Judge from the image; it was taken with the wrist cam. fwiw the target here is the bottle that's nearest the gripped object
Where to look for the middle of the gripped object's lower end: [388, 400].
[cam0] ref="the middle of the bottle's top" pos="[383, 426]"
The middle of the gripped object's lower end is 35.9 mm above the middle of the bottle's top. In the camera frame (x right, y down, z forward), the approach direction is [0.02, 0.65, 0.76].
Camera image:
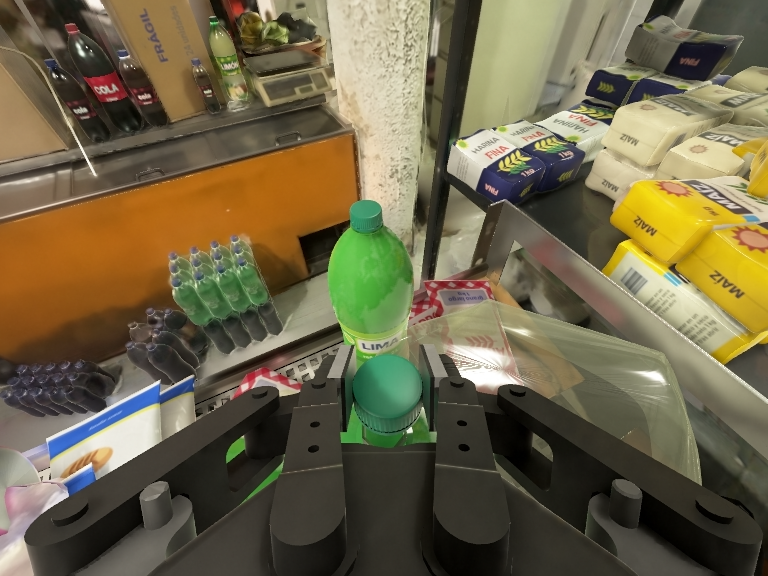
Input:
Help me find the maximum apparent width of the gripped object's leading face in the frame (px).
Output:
68 px
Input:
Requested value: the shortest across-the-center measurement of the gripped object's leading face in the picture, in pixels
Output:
65 px
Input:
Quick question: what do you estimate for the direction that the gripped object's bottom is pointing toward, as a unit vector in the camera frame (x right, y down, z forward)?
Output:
[0.02, 0.71, 0.71]
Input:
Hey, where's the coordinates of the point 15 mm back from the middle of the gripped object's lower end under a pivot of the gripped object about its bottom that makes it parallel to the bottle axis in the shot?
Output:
[387, 387]
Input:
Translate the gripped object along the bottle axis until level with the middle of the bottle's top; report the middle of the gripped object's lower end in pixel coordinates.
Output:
[388, 425]
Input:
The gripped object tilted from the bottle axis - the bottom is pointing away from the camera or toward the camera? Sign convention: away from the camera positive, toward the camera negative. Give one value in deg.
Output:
-4
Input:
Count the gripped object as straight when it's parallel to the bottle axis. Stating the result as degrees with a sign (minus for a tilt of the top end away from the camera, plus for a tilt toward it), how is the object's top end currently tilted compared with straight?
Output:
-4°
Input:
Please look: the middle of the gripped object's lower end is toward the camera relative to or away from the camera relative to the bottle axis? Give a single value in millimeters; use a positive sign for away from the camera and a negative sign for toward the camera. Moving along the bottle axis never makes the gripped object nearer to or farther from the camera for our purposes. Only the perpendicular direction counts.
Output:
0.1
